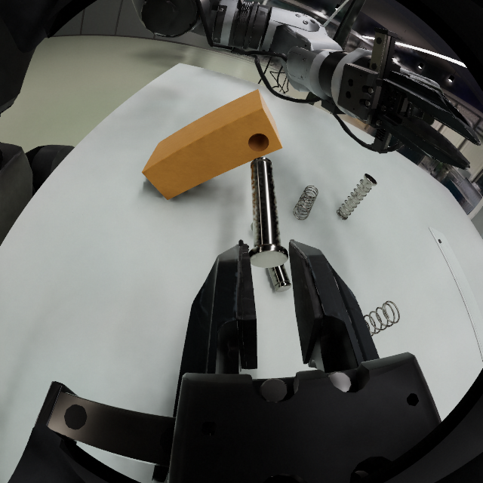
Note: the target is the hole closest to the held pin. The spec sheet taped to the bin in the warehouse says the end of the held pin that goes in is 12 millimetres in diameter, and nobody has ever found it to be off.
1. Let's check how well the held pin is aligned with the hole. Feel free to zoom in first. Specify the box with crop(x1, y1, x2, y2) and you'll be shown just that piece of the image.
crop(200, 110, 330, 240)
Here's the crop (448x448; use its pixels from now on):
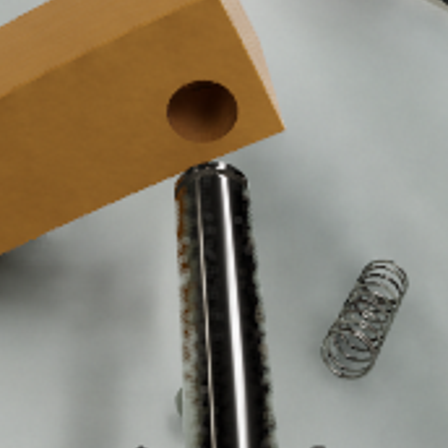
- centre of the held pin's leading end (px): (211, 187)
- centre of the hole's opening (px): (202, 112)
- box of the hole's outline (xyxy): [166, 80, 238, 142]
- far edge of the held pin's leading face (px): (214, 213)
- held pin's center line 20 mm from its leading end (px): (219, 279)
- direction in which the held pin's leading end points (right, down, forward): [-0.01, -0.87, 0.49]
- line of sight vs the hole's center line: 27°
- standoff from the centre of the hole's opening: 31.9 mm
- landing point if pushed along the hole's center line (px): (201, 101)
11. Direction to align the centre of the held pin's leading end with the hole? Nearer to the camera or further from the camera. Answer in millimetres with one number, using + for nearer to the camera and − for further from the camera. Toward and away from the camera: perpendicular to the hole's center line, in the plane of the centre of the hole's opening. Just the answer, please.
-2.3
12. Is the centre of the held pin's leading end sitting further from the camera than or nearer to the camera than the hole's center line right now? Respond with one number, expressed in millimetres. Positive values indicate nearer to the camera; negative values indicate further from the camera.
2.3
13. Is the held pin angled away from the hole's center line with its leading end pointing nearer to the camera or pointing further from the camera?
nearer
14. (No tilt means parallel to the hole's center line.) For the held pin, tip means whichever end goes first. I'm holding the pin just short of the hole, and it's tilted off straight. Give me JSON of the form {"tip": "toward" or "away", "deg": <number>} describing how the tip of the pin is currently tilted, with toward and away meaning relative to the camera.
{"tip": "toward", "deg": 10}
